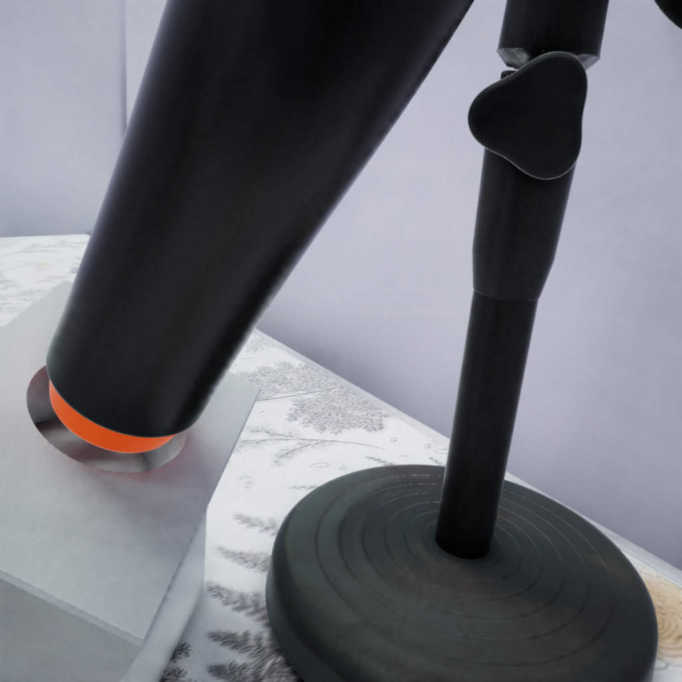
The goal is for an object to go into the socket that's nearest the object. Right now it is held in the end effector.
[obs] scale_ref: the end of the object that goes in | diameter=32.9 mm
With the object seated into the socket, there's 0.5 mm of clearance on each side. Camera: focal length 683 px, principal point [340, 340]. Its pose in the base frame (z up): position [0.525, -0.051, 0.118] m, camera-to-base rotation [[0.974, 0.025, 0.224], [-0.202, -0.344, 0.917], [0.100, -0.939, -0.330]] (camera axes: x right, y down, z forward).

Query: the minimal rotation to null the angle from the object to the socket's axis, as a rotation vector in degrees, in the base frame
[1, 0, -1]

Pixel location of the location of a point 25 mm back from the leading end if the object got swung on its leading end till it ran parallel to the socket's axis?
[158, 318]

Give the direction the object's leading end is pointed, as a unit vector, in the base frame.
[-0.37, 0.25, -0.90]

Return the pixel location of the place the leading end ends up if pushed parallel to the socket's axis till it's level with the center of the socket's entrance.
[109, 416]

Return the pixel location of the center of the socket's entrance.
[111, 410]

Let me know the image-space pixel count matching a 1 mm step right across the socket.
4.9

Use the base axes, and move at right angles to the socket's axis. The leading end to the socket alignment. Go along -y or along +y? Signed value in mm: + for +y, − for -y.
+2

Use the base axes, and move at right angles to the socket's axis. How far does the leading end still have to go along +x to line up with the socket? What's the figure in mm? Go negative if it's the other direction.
0

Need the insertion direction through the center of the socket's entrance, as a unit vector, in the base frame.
[-0.36, 0.27, -0.89]

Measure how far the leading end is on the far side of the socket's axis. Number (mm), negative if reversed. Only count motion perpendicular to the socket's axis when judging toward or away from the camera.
-2

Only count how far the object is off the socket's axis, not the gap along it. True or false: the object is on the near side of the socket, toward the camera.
True

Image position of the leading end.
[113, 408]

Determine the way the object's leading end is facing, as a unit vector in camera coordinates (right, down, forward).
[-0.50, 0.75, 0.44]

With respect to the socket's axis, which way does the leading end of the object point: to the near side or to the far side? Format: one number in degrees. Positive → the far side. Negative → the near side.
-1.3

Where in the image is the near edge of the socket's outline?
[84, 464]
